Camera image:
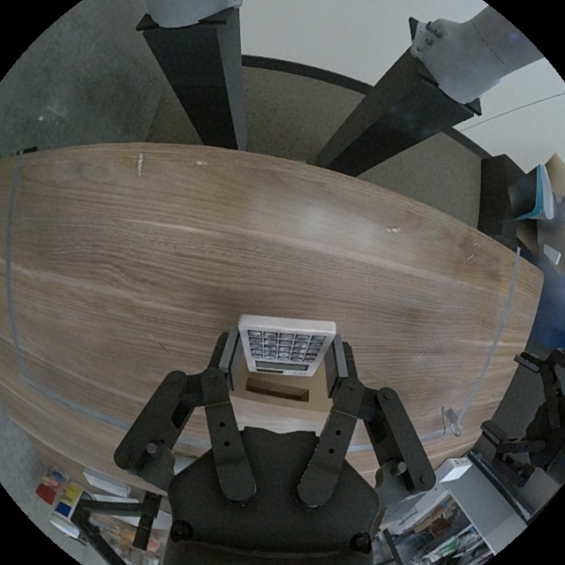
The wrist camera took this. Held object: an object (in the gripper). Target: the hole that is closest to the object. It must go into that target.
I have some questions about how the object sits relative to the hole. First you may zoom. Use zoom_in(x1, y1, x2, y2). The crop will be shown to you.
zoom_in(190, 230, 400, 440)
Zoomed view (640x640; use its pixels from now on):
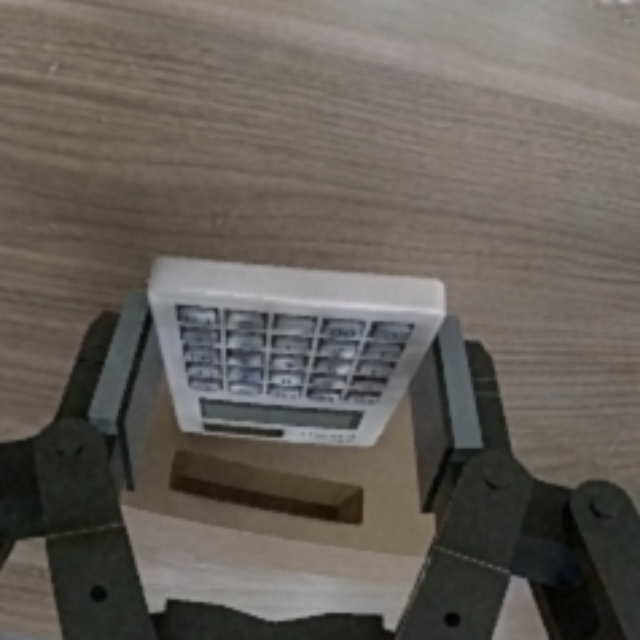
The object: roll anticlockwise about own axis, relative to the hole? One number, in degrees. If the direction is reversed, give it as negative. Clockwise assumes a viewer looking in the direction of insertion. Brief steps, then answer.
Across its leading end, its midline runs from (182, 419) to (372, 434)
Matched to the hole, that would run from (183, 415) to (372, 438)
So it's rolled about 2° anticlockwise
Answer: 2
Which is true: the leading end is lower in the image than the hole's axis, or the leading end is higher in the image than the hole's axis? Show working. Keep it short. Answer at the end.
Leading end at (277, 428), hole at (270, 490)
Gap along the axis ≈ 20.0 mm
Pushed straight in, it lands at (257, 453)
Its miss has a component of 35.1 px toward the top of the picture
Scale that way ≈ 3.01 px/mm
Offset = 35.1 / 3.01 = 11.7 mm
Answer: higher
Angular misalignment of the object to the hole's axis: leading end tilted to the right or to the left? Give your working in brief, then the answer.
Leading end at (277, 428)
50 mm back along its center line: (287, 363)
If it were straight, that would be at (345, 343)
The difference has a component of 56.3 px to the left
At about 4.19 px/mm, that's 56.3 / 4.19 = 13.4 mm
Its back end leans asin(13.4 / 50) = 16° that way, so its leading end points to the right
Answer: right
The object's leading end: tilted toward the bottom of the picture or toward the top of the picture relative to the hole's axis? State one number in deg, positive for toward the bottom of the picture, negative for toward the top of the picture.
-7
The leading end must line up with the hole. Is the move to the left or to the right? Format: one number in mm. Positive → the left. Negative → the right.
-4.3
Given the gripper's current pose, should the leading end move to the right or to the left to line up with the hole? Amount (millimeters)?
right, 4.3 mm
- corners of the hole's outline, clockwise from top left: (175, 448), (364, 486), (362, 526), (167, 489)
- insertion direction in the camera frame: [-0.32, 0.67, 0.67]
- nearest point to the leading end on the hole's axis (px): (292, 467)
